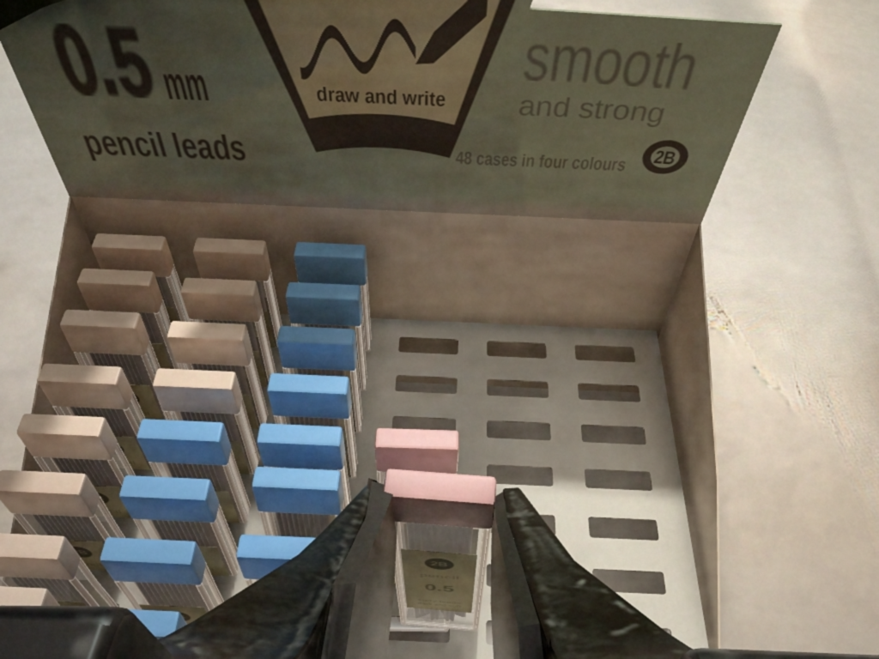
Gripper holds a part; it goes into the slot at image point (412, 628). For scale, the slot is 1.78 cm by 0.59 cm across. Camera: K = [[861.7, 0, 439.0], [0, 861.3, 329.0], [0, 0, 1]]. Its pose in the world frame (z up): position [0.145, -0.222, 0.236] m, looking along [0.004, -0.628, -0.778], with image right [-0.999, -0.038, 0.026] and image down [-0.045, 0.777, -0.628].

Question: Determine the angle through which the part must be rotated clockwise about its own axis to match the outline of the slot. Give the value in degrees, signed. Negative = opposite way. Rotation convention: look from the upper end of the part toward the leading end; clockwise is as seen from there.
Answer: -2.7
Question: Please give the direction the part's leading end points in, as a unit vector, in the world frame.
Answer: [-0.02, -0.08, -1.00]
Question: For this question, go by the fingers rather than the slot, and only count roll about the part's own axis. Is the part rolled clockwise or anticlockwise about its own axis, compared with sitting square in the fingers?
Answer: clockwise
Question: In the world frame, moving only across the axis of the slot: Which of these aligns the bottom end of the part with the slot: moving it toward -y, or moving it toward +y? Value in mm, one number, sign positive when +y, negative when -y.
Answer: 2
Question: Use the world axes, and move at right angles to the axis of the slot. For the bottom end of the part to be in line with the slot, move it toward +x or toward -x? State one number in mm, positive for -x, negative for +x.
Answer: -6
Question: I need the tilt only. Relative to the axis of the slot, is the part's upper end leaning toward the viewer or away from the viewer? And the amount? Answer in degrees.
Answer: toward, 4.4 degrees
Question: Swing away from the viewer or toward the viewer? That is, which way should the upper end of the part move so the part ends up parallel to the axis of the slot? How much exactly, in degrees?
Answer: away, 4.4 degrees
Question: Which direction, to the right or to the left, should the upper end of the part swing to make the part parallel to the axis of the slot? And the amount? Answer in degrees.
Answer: right, 1.4 degrees
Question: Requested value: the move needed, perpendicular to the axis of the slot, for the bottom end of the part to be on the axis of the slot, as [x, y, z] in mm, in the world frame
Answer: [6.4, 1.9, 0.0]
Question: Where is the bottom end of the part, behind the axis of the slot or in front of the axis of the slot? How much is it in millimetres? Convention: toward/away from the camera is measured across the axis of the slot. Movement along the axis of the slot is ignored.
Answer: behind, 2 mm
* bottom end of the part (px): (440, 617)
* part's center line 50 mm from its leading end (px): (440, 538)
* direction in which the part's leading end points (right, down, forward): [0.00, 0.57, 0.82]
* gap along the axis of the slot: 3 mm
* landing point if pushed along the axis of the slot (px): (439, 621)
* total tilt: 4.6 degrees
